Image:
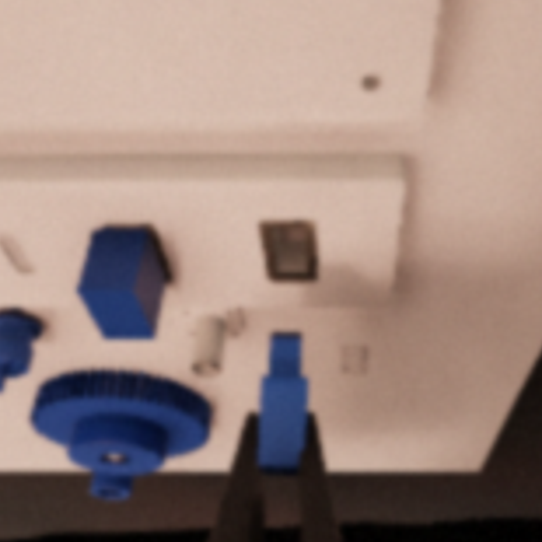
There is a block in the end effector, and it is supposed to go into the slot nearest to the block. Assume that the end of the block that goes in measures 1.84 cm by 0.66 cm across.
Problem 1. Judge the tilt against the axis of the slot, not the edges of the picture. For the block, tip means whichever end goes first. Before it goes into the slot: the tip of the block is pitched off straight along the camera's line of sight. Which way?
Toward the lens
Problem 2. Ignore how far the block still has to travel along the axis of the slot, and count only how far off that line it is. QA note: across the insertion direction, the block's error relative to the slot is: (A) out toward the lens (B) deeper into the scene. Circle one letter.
B
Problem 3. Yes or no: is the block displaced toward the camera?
No
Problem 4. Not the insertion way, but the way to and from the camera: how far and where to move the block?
6 mm closer to the camera
